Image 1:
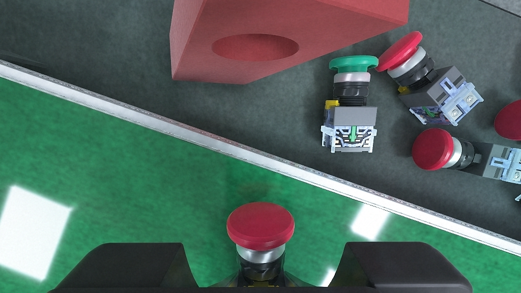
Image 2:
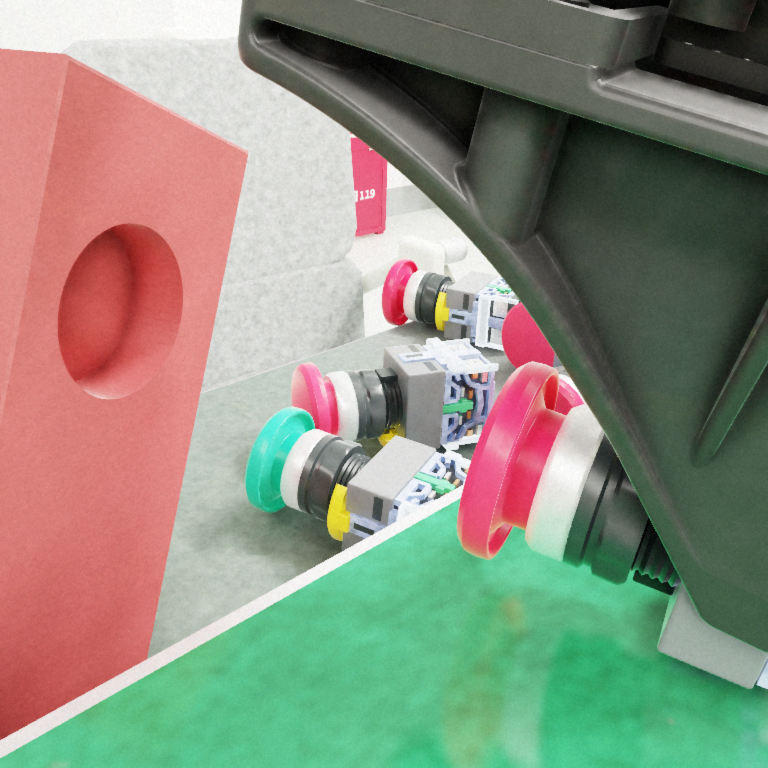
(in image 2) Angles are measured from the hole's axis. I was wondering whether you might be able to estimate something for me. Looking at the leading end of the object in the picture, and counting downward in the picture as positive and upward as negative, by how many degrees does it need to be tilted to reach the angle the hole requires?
+5°
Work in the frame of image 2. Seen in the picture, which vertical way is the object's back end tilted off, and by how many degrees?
Down, 5°
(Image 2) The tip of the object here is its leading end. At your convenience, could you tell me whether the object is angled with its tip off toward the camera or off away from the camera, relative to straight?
Toward
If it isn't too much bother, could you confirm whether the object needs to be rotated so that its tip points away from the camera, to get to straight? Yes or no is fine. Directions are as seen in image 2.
Yes
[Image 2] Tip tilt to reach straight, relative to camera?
4° away from the camera.
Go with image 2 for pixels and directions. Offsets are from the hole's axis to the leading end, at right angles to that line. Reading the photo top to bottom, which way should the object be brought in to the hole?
Toward the top
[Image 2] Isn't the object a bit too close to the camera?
No
